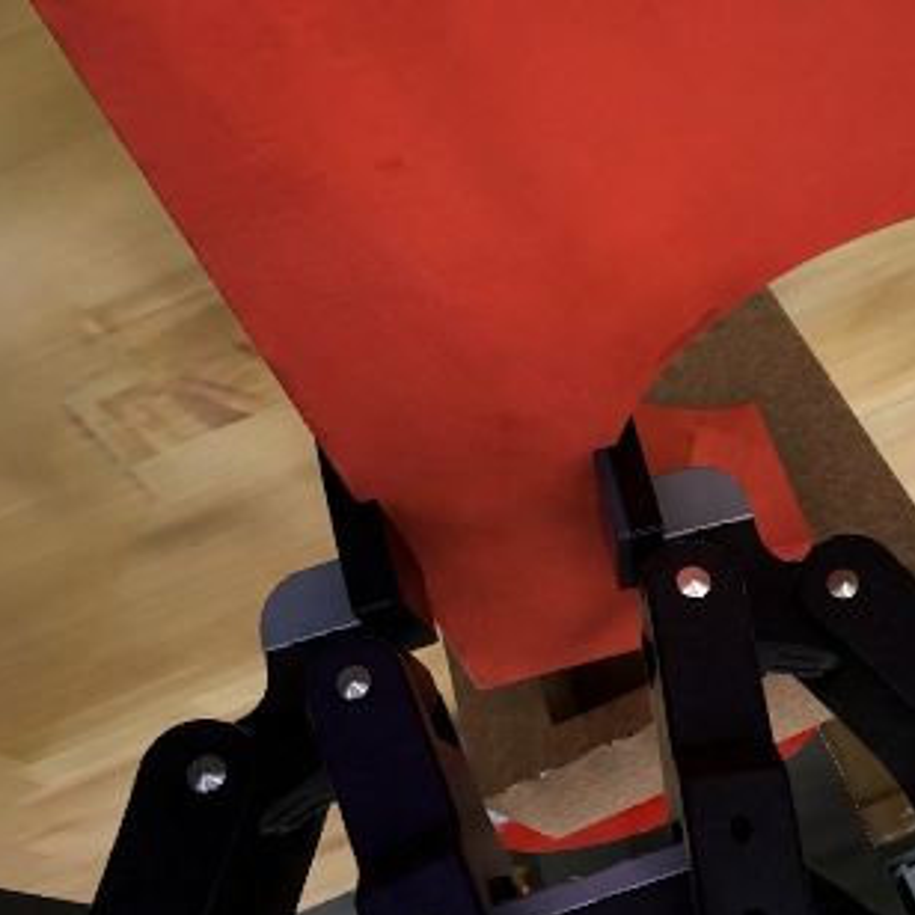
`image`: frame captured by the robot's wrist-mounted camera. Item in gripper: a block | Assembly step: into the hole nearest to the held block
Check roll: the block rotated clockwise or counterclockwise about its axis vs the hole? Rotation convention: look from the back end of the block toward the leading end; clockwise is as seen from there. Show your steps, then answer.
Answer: Across its leading end, its midline runs from (465, 619) to (762, 543)
Matched to the hole, that would run from (467, 629) to (758, 534)
So it's rolled about 4° clockwise
=> Clockwise
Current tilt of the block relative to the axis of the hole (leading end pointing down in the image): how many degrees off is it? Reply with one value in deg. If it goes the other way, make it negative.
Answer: -3
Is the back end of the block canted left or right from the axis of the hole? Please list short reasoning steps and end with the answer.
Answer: Leading end at (617, 580)
50 mm back along its center line: (606, 469)
If it were straight, that would be at (533, 466)
The difference has a component of 70.9 px right
At about 5.11 px/mm, that's 70.9 / 5.11 = 13.9 mm
Its back end leans asin(13.9 / 50) = 16° that way, so its leading end points left
=> Right
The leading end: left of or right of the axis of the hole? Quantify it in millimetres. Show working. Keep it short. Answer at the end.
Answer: Leading end at (617, 580), hole at (668, 596)
Gap along the axis ≈ 13.1 mm
Pushed straight in, it lands at (633, 603)
Its miss has a component of 35.4 px left
Scale that way ≈ 3.86 px/mm
Offset = 35.4 / 3.86 = 9.2 mm
=> Left, 9.2 mm
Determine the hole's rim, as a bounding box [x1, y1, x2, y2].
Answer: [515, 475, 843, 727]
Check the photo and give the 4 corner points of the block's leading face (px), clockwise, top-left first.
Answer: (452, 553), (738, 482), (788, 609), (479, 692)
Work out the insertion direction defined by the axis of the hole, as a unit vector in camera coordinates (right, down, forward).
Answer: [0.30, 0.48, 0.83]
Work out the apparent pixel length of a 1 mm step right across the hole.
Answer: 3.9
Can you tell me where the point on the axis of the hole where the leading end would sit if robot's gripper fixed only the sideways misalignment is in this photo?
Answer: (653, 573)
